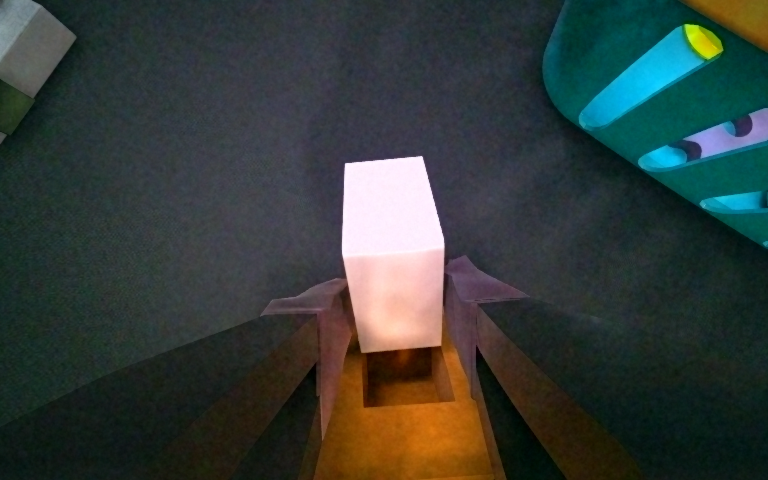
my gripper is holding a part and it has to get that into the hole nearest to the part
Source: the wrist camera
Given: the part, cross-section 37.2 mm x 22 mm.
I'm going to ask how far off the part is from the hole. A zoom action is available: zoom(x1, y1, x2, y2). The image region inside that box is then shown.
zoom(240, 150, 570, 480)
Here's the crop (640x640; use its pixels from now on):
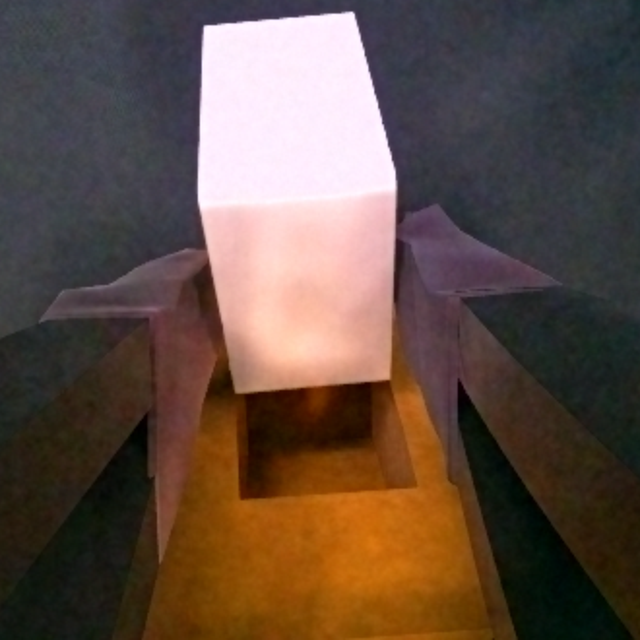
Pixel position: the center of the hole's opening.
(315,399)
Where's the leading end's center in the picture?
(302,289)
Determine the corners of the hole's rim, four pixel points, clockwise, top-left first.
(238,335), (373,326), (421,487), (236,500)
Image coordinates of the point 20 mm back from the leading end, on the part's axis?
(294,193)
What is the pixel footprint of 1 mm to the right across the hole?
6.9
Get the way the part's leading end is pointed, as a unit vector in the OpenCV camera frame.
[0.07, 0.76, 0.65]
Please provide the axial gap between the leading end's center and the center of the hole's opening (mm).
12
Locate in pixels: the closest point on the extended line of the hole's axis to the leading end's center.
(313,329)
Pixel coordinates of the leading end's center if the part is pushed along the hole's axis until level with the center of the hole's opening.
(305,354)
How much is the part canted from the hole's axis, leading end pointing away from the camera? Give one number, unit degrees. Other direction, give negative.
21
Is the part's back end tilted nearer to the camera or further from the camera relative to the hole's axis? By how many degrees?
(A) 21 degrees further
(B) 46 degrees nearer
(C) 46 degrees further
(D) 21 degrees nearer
D
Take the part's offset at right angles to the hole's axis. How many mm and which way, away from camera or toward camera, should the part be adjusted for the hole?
12 mm toward the camera.
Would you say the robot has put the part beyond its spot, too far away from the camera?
Yes
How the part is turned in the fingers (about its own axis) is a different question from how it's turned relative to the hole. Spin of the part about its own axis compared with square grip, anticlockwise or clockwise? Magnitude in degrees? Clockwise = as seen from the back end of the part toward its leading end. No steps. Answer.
4 degrees anticlockwise
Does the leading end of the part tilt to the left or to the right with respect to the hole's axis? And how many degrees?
1 degree right
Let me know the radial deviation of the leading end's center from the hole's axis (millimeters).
12
